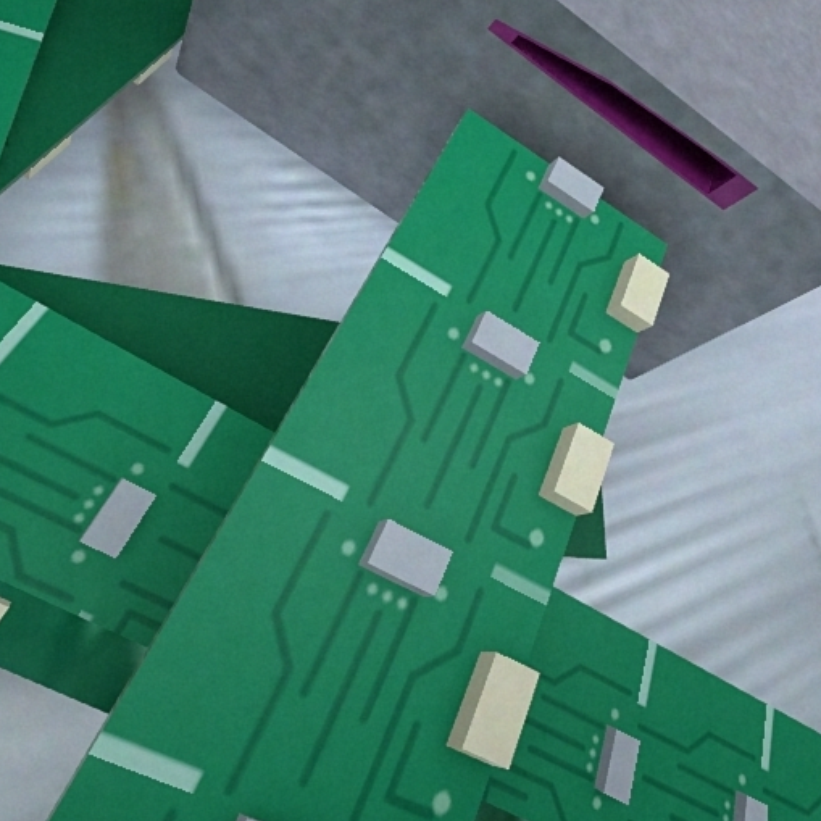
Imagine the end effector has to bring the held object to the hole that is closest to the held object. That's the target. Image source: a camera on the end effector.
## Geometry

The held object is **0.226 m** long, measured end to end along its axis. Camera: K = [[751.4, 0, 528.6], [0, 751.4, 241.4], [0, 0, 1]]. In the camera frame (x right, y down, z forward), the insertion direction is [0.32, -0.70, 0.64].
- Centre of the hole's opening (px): [625, 110]
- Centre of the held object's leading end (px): [573, 176]
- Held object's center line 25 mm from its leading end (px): [497, 348]
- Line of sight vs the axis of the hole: 39°
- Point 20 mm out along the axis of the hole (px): [580, 221]
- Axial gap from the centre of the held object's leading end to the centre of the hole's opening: 7.8 mm
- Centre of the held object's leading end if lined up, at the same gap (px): [609, 149]
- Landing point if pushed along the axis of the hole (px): [590, 137]
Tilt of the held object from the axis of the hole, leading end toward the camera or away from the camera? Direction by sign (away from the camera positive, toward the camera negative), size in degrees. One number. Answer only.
-7
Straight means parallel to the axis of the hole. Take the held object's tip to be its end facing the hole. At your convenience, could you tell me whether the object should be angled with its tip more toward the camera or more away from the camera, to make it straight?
Away
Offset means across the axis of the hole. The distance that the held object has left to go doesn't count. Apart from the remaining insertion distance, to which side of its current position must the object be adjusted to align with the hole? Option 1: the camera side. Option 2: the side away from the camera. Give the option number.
1
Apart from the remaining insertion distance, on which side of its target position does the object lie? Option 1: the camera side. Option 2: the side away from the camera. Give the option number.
2
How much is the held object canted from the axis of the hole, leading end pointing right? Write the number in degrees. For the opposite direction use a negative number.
0
